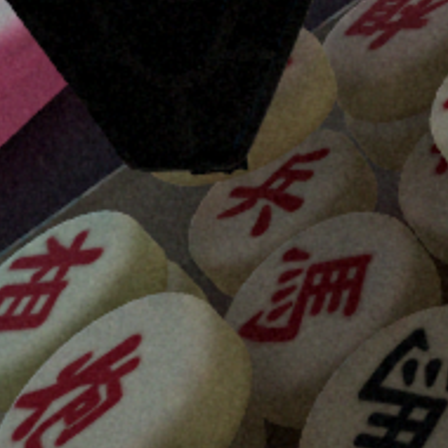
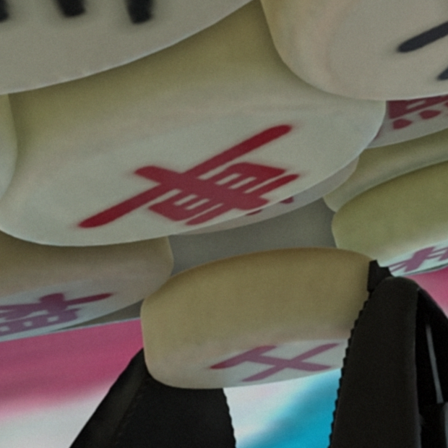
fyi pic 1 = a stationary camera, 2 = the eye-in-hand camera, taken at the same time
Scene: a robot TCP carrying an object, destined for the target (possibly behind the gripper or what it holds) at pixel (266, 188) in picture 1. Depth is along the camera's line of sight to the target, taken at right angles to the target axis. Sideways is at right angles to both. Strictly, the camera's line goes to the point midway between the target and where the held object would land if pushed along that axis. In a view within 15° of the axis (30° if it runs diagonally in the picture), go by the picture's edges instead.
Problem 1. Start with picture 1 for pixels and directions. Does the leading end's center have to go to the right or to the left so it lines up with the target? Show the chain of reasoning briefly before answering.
Leading end at (247, 127), target at (266, 188)
Gap along the axis ≈ 9.8 mm
Pushed straight on, it lands at (287, 178)
Its miss has a component of 22.8 px to the right
Scale that way ≈ 7.47 px/mm
Offset = 22.8 / 7.47 = 3.1 mm
Final answer: Left

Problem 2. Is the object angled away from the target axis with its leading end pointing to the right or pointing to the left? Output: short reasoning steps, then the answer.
Leading end at (247, 127)
10 mm back along its center line: (215, 66)
If it were straight, that would be at (204, 72)
The difference has a component of 12.3 px to the right
At about 8.08 px/mm, that's 12.3 / 8.08 = 1.5 mm
Its rear end leans asin(1.5 / 10) = 9° that way, so its leading end points to the left
Final answer: Left

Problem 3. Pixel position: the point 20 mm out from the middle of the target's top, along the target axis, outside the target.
(180, 82)

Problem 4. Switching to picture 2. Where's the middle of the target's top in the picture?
(251, 200)

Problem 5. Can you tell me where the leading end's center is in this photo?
(260, 282)

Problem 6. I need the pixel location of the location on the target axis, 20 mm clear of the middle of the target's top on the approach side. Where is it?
(300, 372)

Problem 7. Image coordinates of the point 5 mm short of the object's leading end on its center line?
(267, 327)

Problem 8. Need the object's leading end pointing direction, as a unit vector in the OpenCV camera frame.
[-0.14, -0.92, 0.36]

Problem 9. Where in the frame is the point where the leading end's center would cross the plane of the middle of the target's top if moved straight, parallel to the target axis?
(236, 198)

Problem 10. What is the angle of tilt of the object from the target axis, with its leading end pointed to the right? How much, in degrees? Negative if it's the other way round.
6

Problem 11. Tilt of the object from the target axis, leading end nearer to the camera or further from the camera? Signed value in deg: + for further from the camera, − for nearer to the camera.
6

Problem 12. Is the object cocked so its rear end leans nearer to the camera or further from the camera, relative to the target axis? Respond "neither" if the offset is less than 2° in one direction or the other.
Nearer
